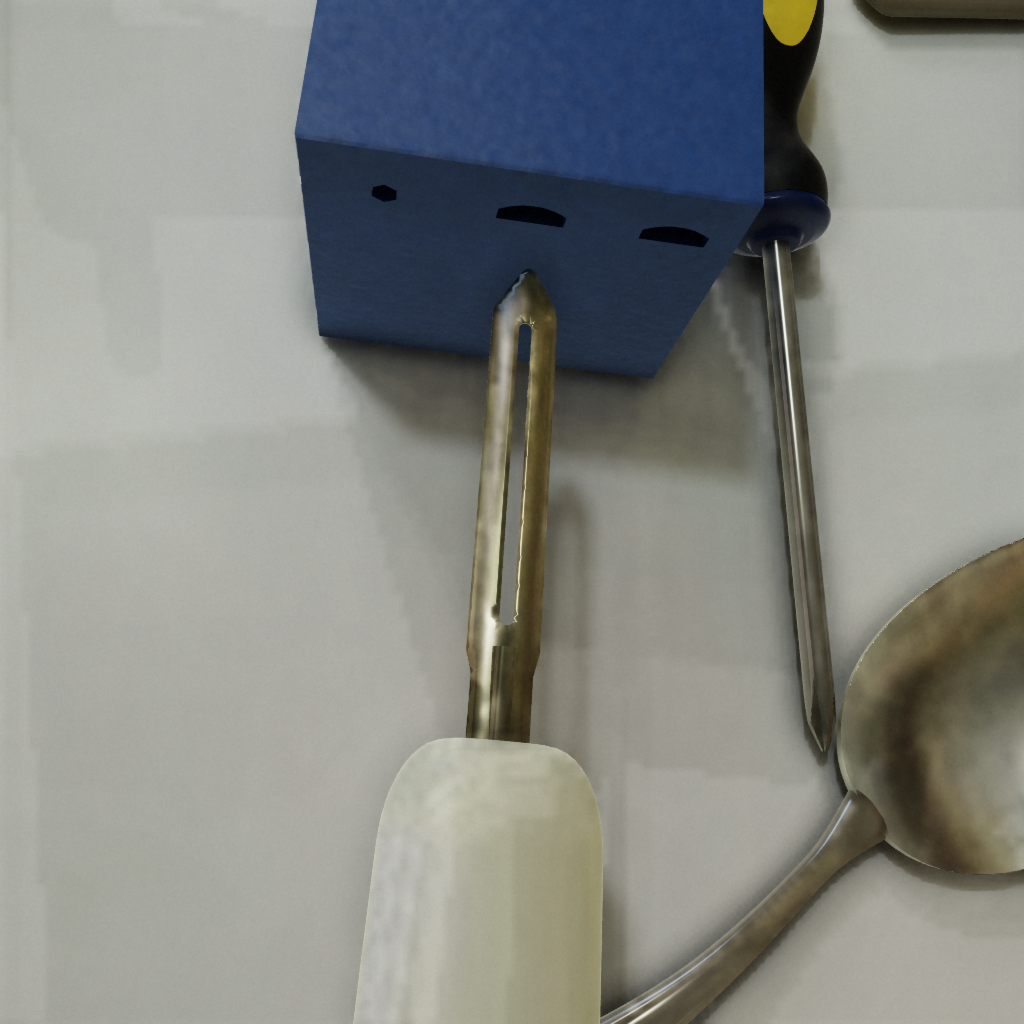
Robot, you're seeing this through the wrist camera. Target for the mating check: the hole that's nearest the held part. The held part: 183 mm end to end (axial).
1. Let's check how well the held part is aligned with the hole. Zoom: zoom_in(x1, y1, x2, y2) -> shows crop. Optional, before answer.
zoom_in(390, 190, 660, 460)
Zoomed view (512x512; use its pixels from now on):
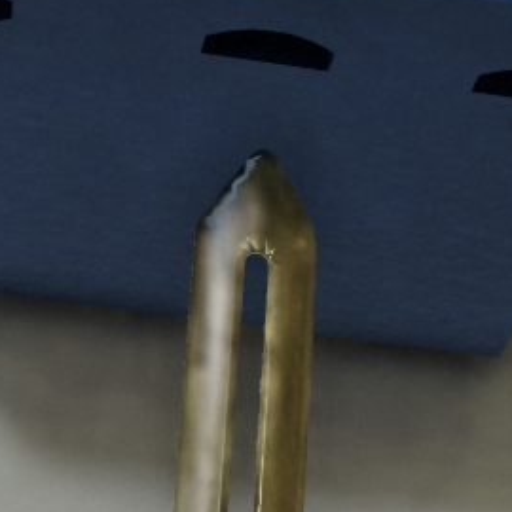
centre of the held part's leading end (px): (264, 151)
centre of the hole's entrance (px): (269, 46)
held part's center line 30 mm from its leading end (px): (238, 501)
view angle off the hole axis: 55°
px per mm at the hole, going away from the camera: 7.5
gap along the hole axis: 7.7 mm
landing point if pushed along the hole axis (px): (271, 67)
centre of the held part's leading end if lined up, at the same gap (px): (262, 131)
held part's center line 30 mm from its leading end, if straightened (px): (237, 502)
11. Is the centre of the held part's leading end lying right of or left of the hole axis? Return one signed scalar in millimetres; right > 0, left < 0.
0.3
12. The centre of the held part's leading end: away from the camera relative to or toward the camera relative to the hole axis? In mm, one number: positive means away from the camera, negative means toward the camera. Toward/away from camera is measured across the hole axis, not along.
2.8
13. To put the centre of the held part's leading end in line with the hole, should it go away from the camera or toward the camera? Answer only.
toward
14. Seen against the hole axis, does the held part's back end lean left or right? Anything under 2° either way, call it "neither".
neither
